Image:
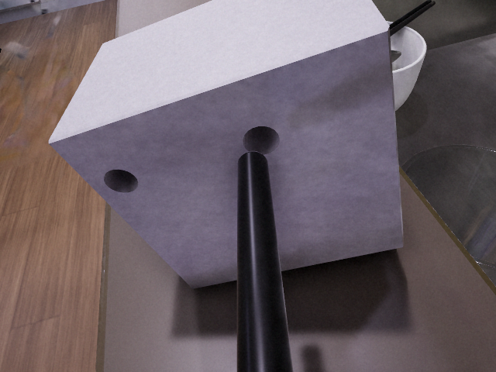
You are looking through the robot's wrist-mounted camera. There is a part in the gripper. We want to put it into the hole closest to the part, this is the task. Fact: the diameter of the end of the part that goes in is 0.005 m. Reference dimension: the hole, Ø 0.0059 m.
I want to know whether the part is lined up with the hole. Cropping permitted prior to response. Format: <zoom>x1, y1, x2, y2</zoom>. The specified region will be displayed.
<zoom>110, 50, 400, 340</zoom>
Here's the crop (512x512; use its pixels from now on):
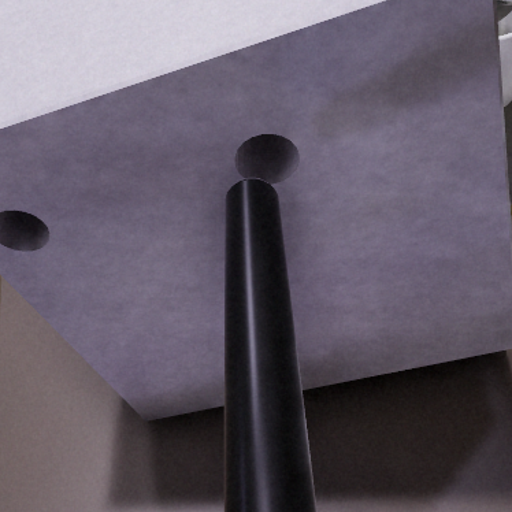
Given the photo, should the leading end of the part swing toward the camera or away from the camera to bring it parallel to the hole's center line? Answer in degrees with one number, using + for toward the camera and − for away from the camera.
+4
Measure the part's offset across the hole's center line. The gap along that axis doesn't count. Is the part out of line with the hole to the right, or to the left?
left
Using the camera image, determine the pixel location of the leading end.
(251, 193)
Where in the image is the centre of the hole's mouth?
(267, 160)
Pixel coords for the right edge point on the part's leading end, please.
(278, 191)
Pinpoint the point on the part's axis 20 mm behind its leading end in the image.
(263, 393)
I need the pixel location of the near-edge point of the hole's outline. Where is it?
(265, 133)
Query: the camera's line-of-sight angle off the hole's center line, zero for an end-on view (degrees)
40 degrees
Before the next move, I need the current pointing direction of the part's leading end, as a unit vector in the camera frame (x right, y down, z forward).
[-0.03, -0.68, 0.74]
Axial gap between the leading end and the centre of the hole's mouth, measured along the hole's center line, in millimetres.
4.4 mm
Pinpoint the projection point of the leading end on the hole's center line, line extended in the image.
(269, 193)
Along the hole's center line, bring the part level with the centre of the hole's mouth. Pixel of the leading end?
(249, 160)
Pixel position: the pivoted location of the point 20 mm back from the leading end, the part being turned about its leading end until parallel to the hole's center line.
(260, 404)
